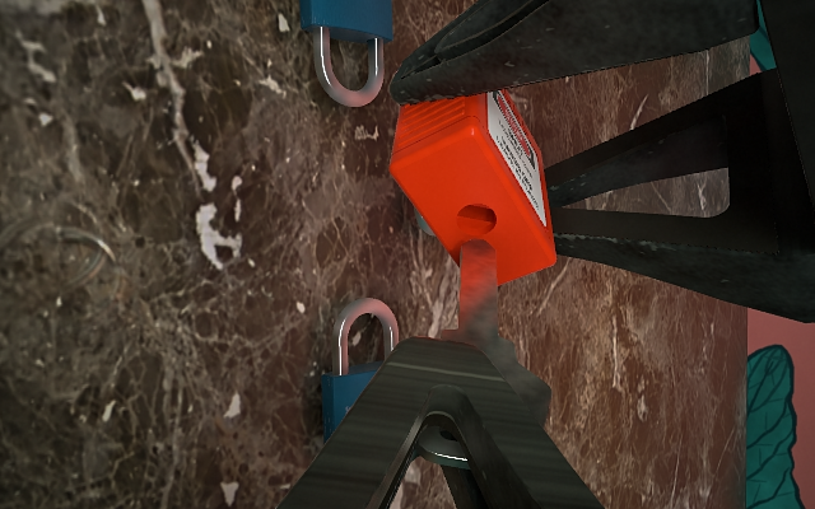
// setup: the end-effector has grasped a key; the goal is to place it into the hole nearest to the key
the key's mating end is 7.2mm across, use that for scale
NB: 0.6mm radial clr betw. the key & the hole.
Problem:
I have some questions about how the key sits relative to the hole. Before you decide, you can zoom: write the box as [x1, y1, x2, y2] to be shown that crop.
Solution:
[380, 190, 570, 380]
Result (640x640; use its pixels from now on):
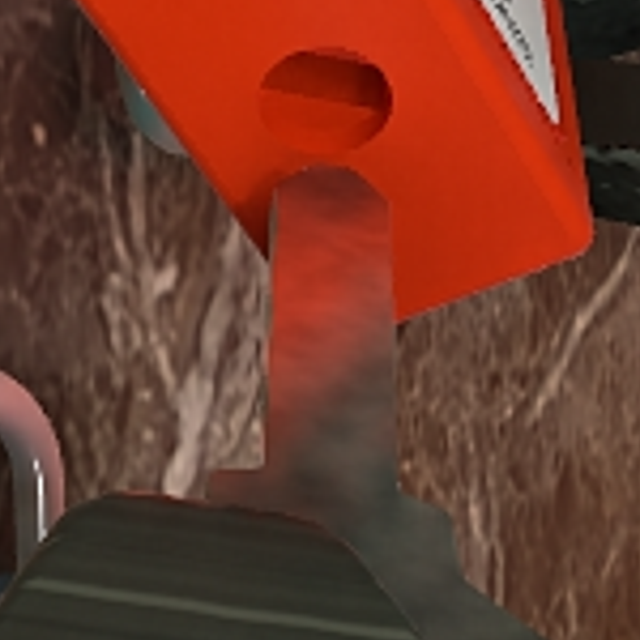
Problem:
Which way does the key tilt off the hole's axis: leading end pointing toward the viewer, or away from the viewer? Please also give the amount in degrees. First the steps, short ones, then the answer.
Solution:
If it were straight, the key would be seen about 39° from end-on
It's seen about 35° from end-on
Its rear end leans 39 - 35 = 4° toward the viewer, so its leading end points away from the viewer
Answer: 4° away
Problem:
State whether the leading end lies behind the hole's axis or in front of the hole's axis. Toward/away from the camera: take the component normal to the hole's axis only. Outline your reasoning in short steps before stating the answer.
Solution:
Leading end at [331, 178], hole at [324, 101]
Gap along the axis ≈ 1.6 mm
Pushed straight in, it lands at [331, 162]
Its miss has a component of 60.8 px away from the viewer
Scale that way ≈ 12.56 px/mm
Offset = 60.8 / 12.56 = 4.8 mm
Answer: behind
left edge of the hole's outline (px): [256, 102]
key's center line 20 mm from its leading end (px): [329, 384]
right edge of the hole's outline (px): [393, 101]
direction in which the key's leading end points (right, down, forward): [0.09, -0.58, 0.81]
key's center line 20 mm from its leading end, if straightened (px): [333, 406]
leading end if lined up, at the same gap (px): [324, 117]
